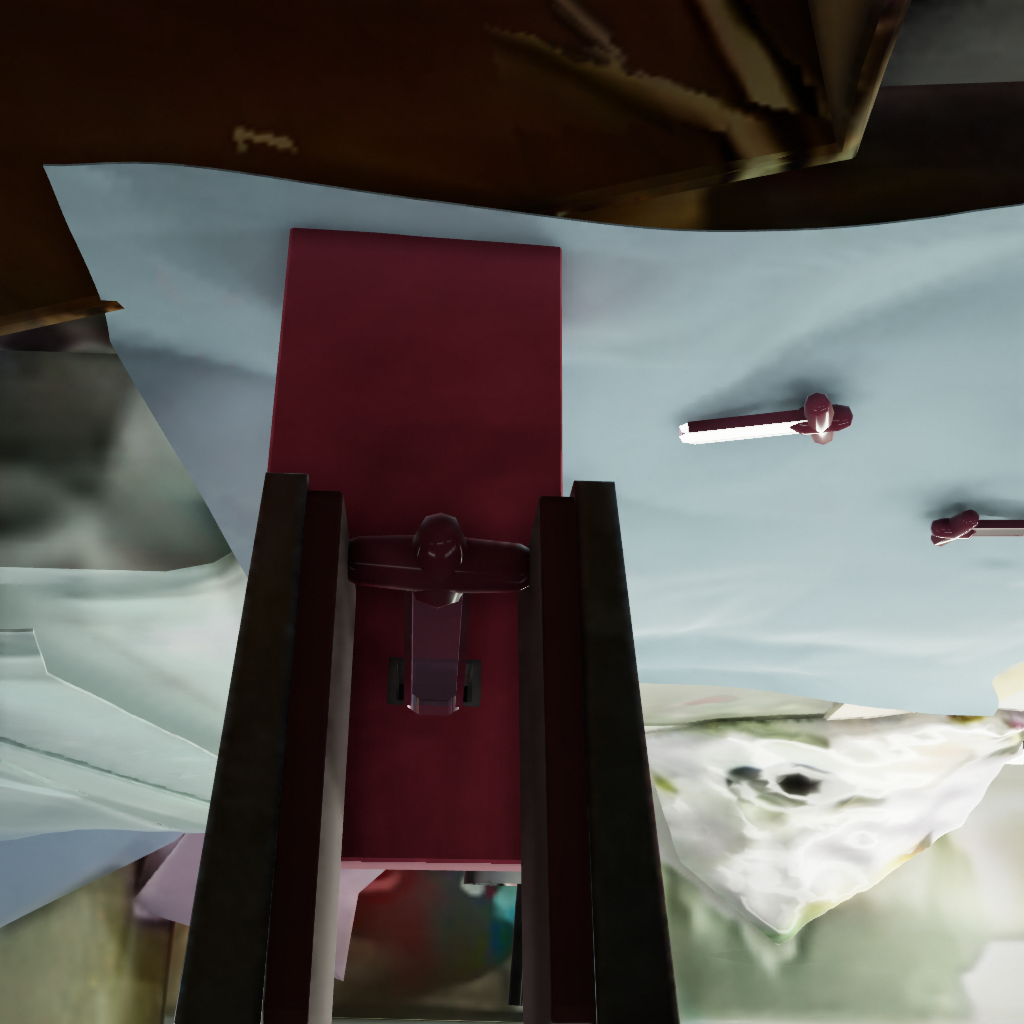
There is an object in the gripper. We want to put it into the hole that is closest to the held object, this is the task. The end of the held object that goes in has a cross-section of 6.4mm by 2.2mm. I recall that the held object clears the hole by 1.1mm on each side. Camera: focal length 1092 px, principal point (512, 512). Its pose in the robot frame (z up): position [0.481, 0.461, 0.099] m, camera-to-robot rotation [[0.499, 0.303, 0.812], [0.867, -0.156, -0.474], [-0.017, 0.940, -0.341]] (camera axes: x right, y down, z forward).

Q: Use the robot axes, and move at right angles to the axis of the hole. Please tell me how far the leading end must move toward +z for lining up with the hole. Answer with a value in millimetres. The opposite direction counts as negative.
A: -3.2
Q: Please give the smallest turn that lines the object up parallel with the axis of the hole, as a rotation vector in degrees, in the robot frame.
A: [12, 18, 0]
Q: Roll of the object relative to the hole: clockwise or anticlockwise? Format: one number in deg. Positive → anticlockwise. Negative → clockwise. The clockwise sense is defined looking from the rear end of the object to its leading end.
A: -1
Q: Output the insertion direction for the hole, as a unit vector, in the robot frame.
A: [0.82, -0.57, 0.00]
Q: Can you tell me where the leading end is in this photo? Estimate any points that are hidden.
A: (433, 707)
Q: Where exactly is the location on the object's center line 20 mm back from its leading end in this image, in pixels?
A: (437, 599)
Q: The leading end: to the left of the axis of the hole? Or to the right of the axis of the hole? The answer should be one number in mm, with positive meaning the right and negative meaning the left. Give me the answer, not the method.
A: -0.1
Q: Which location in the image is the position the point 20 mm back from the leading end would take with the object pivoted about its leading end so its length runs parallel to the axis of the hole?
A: (436, 670)
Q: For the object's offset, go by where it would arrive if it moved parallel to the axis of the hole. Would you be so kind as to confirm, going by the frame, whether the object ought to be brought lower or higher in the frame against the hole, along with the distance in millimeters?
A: Higher, 3.2 mm
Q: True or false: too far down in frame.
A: True
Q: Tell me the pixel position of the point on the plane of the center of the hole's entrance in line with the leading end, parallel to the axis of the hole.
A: (433, 709)
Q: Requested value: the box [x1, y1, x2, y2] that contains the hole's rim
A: [395, 661, 472, 702]
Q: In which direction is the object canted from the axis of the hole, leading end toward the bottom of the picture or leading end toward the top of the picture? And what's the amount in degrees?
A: 21 deg down
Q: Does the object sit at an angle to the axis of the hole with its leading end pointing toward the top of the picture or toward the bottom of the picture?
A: Down
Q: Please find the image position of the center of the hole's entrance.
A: (434, 681)
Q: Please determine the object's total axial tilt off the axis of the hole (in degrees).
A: 21
